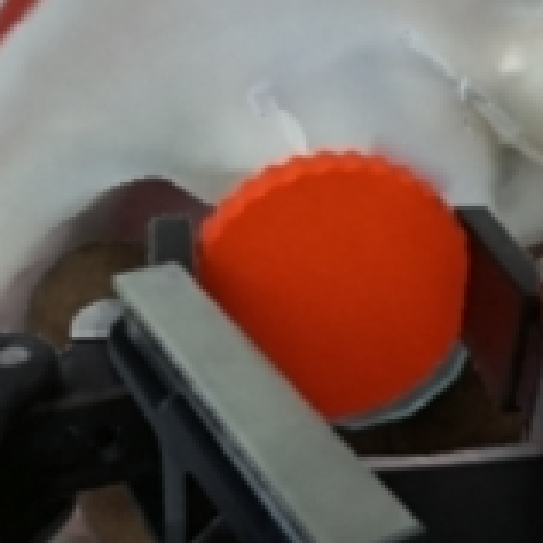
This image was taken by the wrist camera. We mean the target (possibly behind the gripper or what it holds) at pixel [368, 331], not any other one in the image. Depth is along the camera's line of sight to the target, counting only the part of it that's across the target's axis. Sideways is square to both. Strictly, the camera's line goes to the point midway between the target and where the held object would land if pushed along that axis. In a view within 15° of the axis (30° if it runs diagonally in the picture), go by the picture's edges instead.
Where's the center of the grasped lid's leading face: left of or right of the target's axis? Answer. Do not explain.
left
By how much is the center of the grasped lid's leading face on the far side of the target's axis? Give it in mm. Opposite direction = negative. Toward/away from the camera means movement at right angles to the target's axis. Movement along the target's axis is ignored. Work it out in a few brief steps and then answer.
Leading end at [327, 282], target at [368, 331]
Gap along the axis ≈ 4.2 mm
Pushed straight on, it lands at [323, 272]
Its miss has a component of 72.7 px closer to the camera
Scale that way ≈ 4.52 px/mm
Offset = 72.7 / 4.52 = 16.1 mm
Answer: -16.1
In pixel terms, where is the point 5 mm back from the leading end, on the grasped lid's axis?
[332, 295]
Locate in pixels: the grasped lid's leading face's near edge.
[272, 160]
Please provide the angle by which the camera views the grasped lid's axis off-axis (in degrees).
30°
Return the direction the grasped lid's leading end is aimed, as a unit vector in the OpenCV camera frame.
[-0.02, -0.43, 0.90]
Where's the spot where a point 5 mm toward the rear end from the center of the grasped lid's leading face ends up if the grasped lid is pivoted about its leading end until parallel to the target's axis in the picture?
[332, 295]
